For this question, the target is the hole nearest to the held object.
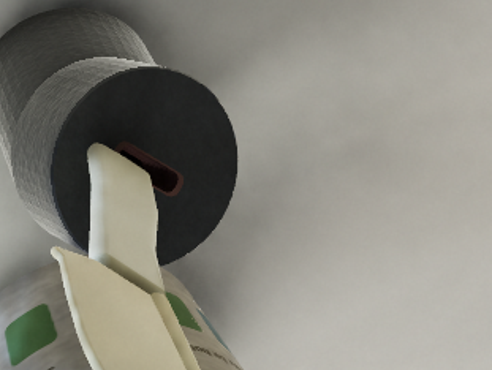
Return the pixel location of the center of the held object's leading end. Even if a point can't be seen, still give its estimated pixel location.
(118, 162)
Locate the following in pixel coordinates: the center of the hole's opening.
(148, 169)
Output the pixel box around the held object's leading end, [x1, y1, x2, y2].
[92, 144, 143, 181]
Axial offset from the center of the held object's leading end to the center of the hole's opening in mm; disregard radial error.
2 mm
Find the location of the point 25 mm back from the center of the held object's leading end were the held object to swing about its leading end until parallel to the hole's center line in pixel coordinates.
(184, 187)
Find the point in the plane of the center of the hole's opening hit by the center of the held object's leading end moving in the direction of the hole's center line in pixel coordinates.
(114, 161)
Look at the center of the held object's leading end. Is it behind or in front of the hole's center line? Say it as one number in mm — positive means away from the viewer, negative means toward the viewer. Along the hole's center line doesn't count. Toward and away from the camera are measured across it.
-7
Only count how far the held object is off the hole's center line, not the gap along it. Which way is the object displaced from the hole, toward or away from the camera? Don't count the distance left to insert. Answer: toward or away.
toward
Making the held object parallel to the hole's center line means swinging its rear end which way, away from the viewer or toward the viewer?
away
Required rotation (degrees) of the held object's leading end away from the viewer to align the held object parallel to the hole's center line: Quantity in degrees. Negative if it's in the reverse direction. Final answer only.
-19.3
